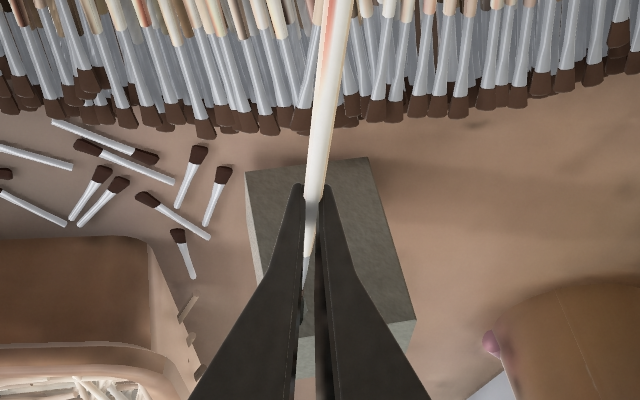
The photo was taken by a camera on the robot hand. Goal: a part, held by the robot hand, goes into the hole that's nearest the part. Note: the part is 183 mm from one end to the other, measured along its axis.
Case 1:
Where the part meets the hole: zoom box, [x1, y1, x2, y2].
[250, 260, 350, 360]
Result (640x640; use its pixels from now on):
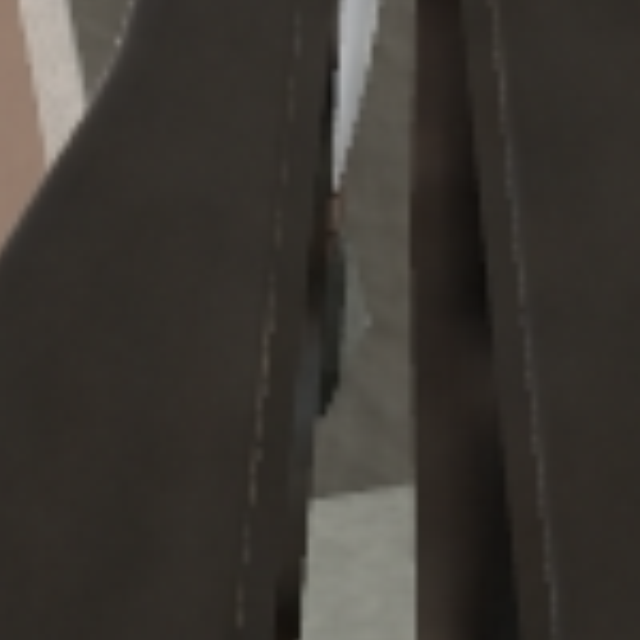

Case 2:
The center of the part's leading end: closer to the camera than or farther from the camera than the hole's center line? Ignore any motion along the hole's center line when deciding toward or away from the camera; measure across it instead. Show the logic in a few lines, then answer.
Leading end at (320, 208), hole at (305, 326)
Gap along the axis ≈ 8.2 mm
Pushed straight in, it lands at (315, 284)
Its miss has a component of 43.3 px farther from the camera
Scale that way ≈ 17.22 px/mm
Offset = 43.3 / 17.22 = 2.5 mm
Answer: farther

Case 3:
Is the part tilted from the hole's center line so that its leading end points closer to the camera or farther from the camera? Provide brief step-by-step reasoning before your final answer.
If it were straight, the part would be seen about 29° from end-on
It's seen about 16° from end-on
Its tail end leans 29 - 16 = 13° closer to the camera, so its leading end points farther from the camera
Answer: farther

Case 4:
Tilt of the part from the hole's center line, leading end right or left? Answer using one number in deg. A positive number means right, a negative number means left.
-1
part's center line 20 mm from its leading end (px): (336, 90)
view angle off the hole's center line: 27 degrees
